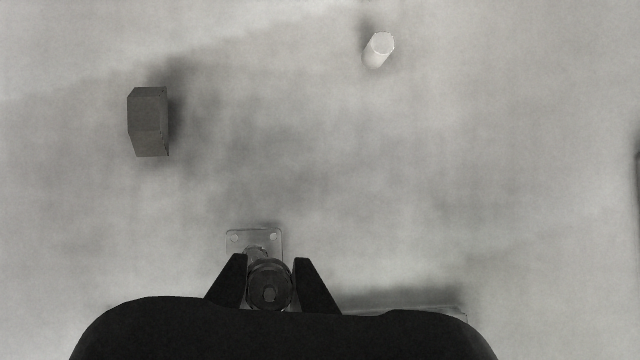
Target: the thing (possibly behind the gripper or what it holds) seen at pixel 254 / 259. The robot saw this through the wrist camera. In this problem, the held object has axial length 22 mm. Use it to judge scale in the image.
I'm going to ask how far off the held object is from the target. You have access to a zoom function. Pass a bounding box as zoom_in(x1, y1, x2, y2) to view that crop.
zoom_in(200, 210, 330, 340)
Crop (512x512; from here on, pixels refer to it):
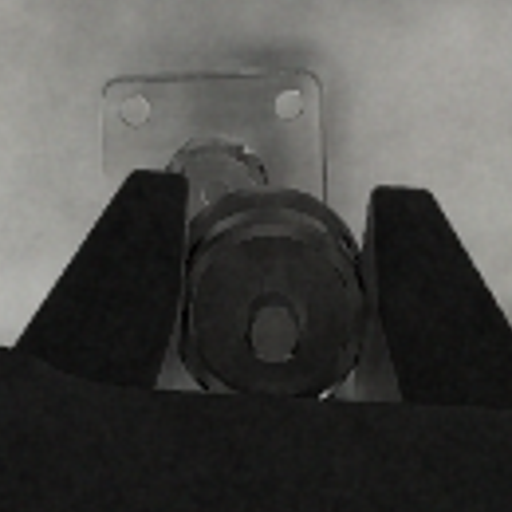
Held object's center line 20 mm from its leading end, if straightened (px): (270, 310)
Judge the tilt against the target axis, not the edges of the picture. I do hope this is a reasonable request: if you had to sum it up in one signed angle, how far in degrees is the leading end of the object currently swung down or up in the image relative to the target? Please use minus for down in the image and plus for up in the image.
+4°
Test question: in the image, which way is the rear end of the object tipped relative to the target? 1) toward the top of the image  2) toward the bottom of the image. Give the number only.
2
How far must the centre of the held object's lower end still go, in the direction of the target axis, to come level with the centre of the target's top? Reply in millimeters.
Unclear when looking along the axis: roughly 0 to 10 mm. A side view would help.
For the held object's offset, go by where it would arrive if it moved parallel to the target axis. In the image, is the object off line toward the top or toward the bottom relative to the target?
Toward the bottom
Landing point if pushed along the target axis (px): (264, 278)
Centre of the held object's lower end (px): (266, 284)
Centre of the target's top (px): (214, 195)
